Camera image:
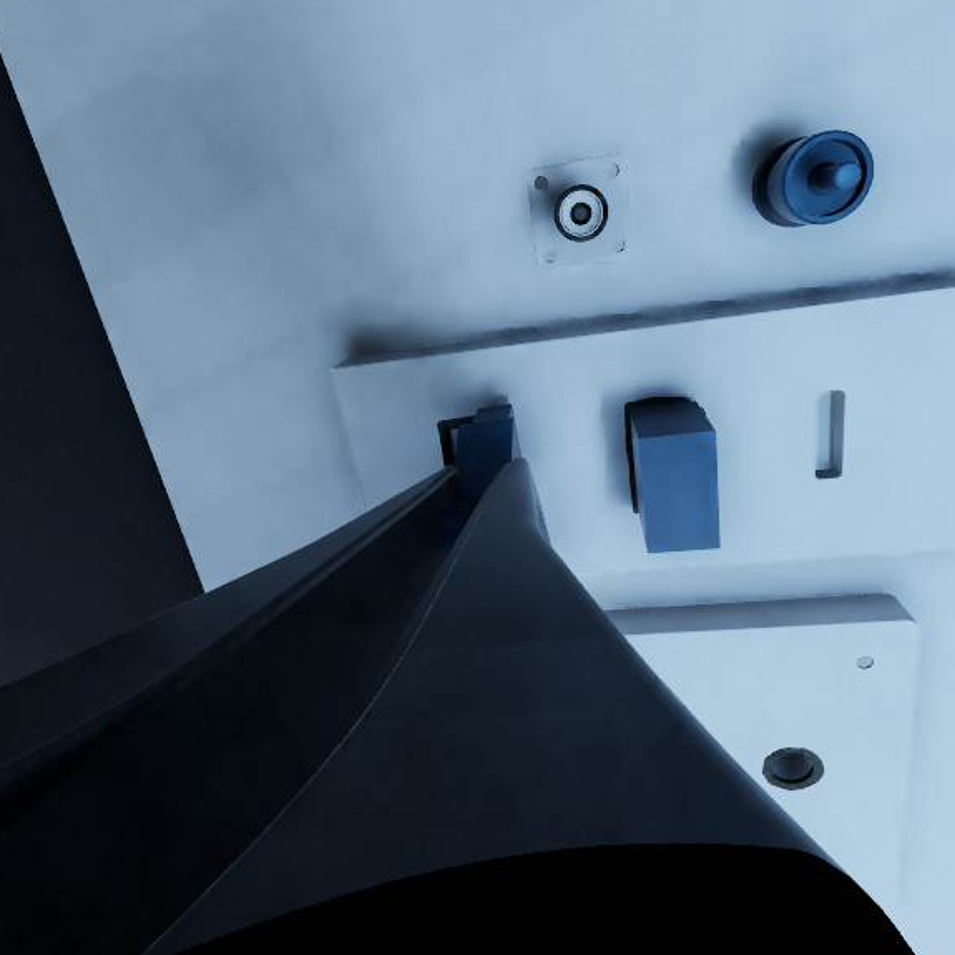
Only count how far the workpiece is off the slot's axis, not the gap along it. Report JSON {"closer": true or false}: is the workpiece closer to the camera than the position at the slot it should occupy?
{"closer": true}

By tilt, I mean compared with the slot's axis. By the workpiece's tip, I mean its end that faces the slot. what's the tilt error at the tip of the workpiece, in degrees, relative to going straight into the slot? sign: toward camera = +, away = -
+3.6°

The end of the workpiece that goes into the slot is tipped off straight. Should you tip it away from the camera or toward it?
away

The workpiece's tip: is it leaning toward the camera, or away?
toward

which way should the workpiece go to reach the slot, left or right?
left

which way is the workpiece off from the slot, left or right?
right
